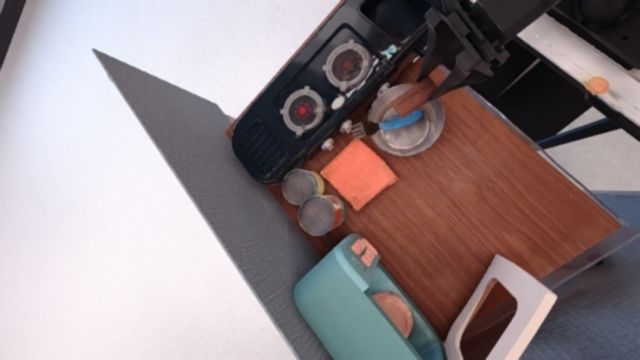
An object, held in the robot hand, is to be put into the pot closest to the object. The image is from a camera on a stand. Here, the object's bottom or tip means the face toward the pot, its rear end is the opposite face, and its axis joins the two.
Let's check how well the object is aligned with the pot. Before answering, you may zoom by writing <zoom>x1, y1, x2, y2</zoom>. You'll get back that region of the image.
<zoom>320, 20, 510, 210</zoom>
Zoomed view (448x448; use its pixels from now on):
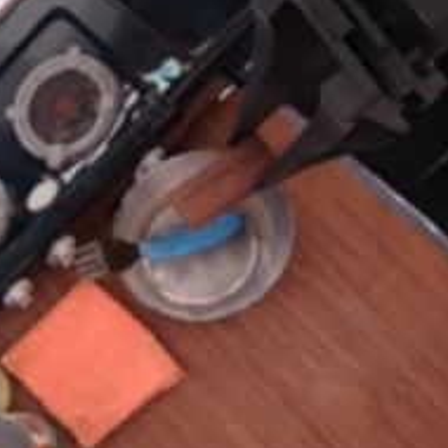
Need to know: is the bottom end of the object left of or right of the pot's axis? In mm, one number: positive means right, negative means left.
13
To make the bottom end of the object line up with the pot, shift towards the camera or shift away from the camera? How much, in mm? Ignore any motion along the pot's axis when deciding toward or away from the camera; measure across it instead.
30 mm towards
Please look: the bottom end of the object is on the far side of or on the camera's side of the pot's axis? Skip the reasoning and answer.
far side
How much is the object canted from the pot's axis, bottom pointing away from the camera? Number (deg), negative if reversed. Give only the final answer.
-1
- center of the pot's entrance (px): [198, 234]
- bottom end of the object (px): [223, 184]
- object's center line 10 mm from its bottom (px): [223, 178]
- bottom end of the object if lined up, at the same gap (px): [198, 229]
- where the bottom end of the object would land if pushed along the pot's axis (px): [222, 191]
